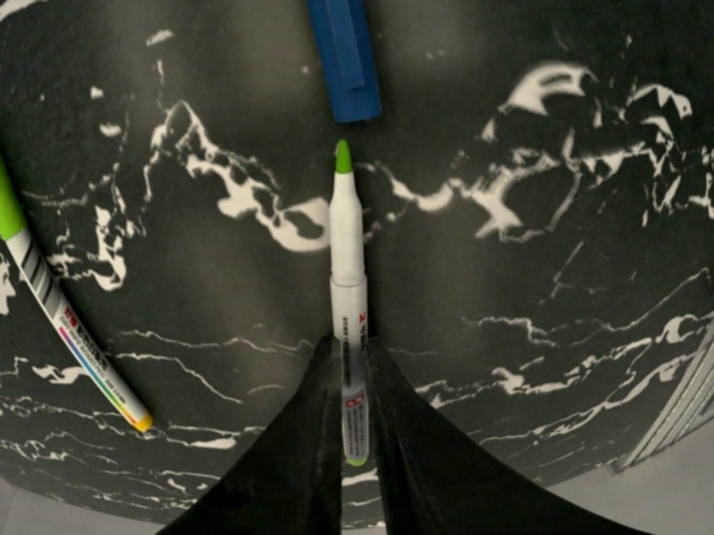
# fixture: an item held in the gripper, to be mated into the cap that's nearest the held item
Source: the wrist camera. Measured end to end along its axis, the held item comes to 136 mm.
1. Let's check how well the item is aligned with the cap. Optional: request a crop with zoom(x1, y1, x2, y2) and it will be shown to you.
zoom(280, 80, 440, 240)
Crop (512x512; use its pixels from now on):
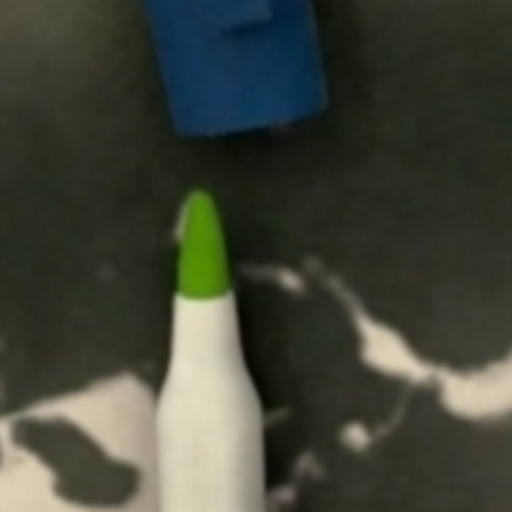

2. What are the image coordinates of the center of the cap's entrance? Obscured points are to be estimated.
[252, 117]

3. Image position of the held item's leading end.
[200, 191]

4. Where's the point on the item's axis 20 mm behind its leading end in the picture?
[210, 446]

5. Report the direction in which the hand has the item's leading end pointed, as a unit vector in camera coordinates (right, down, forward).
[-0.02, -0.86, -0.52]

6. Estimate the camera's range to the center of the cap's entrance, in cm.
8.3 cm

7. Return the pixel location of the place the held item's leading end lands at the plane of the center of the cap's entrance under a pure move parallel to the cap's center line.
[187, 131]

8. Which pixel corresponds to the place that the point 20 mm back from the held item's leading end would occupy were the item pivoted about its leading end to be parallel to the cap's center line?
[253, 441]

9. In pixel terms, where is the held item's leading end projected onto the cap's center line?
[263, 177]

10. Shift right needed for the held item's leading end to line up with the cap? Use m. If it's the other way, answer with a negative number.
0.005

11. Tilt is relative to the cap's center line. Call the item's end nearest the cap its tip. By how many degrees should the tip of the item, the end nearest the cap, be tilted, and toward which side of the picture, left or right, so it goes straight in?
10° to the left

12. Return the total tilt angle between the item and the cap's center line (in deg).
10°
